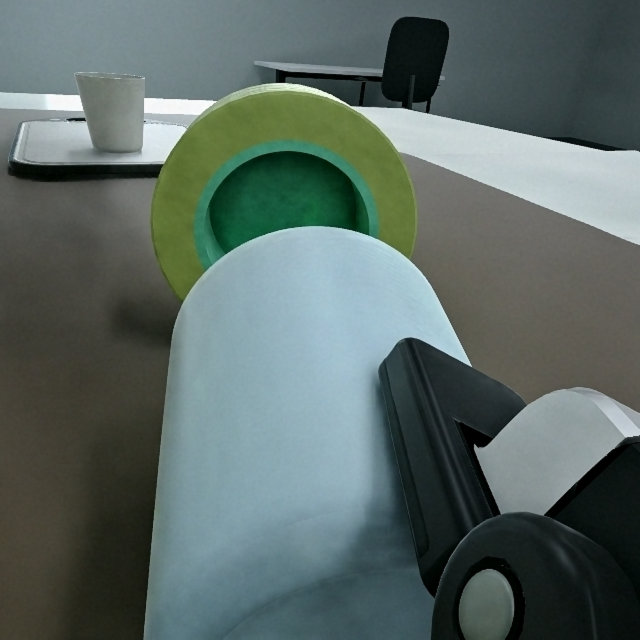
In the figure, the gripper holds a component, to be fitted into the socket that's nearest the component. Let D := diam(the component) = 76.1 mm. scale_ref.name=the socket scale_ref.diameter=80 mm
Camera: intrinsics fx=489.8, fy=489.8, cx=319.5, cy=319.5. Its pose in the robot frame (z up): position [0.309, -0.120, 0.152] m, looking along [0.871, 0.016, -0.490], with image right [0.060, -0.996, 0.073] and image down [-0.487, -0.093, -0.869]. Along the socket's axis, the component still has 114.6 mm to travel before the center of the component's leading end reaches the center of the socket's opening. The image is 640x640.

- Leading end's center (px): (312, 360)
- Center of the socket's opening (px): (288, 236)
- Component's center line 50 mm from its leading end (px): (337, 495)
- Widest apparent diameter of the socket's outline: 165 px
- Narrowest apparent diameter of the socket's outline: 157 px
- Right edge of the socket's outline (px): (369, 222)
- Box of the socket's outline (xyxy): [204, 151, 369, 308]
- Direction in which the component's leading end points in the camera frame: [-0.11, -0.43, 0.90]
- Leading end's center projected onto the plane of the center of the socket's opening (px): (286, 225)
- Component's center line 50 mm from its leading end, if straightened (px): (340, 509)
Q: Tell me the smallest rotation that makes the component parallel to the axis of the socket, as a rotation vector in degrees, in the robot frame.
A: [1, -4, 1]
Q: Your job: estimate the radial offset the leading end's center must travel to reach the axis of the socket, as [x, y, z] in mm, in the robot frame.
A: [0.2, -1.0, -5.8]
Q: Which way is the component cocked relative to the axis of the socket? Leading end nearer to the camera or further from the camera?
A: Further
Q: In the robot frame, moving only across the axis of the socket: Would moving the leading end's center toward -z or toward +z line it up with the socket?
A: -z
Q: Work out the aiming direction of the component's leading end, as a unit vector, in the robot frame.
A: [0.98, 0.16, -0.08]
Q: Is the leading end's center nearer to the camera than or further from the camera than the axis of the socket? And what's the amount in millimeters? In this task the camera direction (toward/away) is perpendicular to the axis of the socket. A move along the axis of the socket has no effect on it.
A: Nearer, 5.9 mm
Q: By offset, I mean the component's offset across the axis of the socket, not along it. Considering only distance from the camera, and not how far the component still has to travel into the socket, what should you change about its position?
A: Move it farther from the camera
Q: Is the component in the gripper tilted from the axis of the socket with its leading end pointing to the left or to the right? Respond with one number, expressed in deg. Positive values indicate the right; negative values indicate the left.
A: 0
